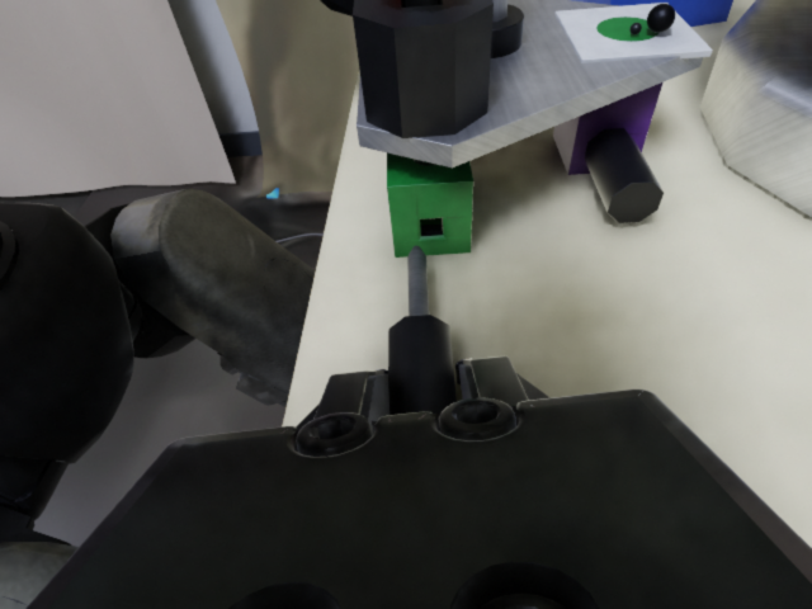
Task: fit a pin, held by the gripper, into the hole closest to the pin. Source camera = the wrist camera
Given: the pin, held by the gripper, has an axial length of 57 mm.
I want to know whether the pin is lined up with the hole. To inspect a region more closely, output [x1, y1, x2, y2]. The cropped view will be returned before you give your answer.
[340, 170, 500, 330]
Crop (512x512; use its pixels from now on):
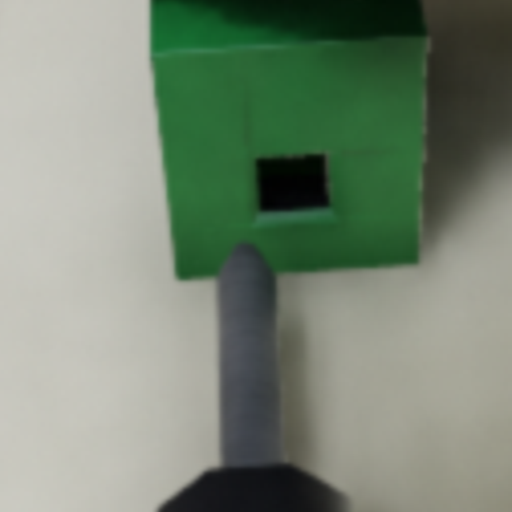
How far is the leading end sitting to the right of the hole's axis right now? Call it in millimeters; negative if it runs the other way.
-4
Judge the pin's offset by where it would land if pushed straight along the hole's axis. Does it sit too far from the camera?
Yes.
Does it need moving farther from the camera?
No.
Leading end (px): (244, 248)
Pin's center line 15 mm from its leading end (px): (250, 379)
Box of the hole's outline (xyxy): [255, 156, 331, 218]
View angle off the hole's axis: 40 degrees
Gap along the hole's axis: 6 mm
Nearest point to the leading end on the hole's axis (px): (296, 232)
